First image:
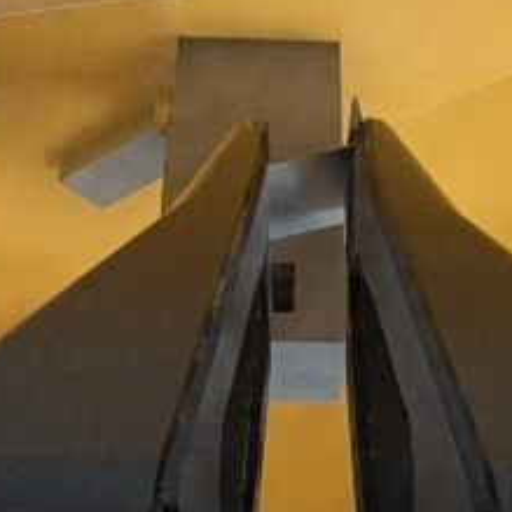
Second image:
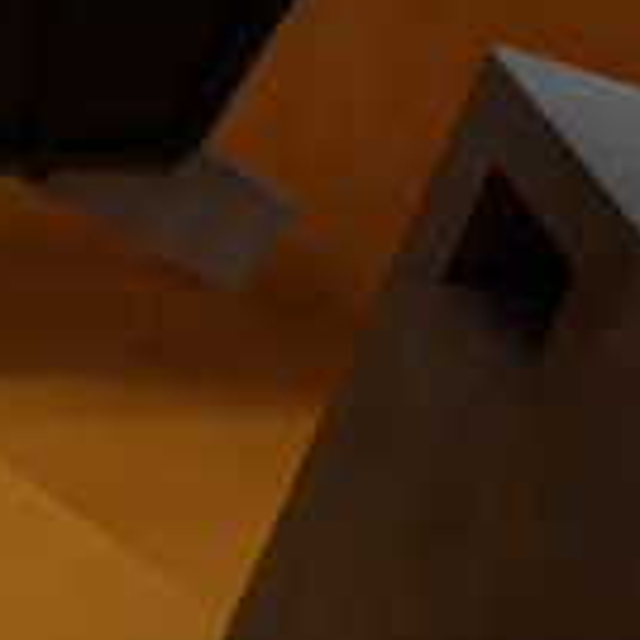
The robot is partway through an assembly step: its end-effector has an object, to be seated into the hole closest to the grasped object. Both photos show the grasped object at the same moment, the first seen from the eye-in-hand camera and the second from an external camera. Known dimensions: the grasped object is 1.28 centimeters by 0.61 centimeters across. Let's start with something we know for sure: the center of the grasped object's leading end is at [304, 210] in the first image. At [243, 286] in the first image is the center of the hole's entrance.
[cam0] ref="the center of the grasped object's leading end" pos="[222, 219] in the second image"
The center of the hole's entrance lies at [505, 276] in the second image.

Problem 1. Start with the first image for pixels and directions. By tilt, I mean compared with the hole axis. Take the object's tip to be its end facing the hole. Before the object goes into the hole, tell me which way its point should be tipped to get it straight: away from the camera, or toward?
Toward

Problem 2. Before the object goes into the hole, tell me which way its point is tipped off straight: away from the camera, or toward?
Away

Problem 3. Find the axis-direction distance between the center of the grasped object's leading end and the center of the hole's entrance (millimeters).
13.9

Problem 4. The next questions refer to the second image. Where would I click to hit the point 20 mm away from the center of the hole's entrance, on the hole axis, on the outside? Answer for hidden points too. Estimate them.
[172, 195]

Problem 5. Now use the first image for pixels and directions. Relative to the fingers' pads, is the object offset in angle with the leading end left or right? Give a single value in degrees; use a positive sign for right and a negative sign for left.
-0.1

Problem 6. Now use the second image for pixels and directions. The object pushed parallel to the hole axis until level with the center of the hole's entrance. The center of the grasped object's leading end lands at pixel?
[439, 271]

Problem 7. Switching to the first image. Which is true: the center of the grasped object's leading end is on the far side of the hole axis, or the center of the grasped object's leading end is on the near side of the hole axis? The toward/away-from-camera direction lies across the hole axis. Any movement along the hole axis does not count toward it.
Far side

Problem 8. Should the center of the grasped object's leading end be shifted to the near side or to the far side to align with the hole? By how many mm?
4.2 mm to the near side

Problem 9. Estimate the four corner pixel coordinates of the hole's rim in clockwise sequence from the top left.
[193, 260], [295, 262], [295, 312], [190, 309]

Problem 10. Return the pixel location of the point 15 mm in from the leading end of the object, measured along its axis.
[307, 168]

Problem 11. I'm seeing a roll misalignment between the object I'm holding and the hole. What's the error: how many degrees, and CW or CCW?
14.7° CCW

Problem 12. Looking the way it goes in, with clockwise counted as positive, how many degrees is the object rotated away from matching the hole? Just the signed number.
-14.7

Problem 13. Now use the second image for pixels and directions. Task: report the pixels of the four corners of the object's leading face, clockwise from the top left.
[208, 151], [295, 198], [238, 293], [154, 239]

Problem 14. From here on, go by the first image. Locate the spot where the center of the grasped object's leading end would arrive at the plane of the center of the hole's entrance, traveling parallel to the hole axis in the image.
[299, 264]

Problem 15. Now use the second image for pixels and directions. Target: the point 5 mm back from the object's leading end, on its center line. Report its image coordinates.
[150, 181]

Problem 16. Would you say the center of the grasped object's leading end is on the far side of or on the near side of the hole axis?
Far side

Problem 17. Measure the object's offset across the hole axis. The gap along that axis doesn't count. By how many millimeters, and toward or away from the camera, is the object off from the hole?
9.0 mm away from the camera.

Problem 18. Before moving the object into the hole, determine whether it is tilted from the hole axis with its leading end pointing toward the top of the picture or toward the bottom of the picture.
Down

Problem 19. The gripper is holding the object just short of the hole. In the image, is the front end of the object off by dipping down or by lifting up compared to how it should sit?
down
